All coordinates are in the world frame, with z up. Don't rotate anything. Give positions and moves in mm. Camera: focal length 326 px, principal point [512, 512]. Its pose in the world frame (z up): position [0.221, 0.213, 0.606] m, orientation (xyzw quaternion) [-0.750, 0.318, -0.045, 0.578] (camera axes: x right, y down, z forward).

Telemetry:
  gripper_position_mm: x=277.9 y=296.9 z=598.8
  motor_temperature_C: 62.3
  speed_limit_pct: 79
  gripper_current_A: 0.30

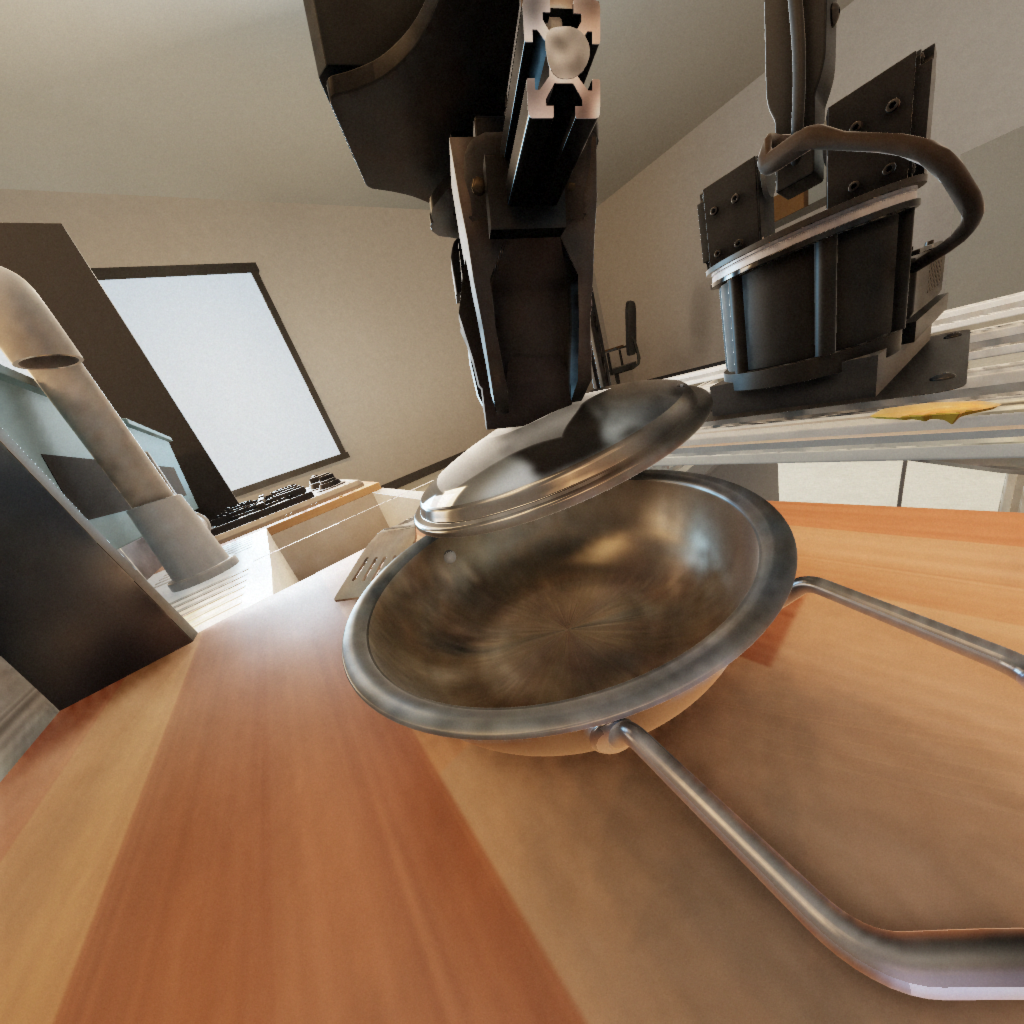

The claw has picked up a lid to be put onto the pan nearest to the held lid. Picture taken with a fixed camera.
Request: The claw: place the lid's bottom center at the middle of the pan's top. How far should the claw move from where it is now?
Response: x=-23.2 y=-19.0 z=-13.7
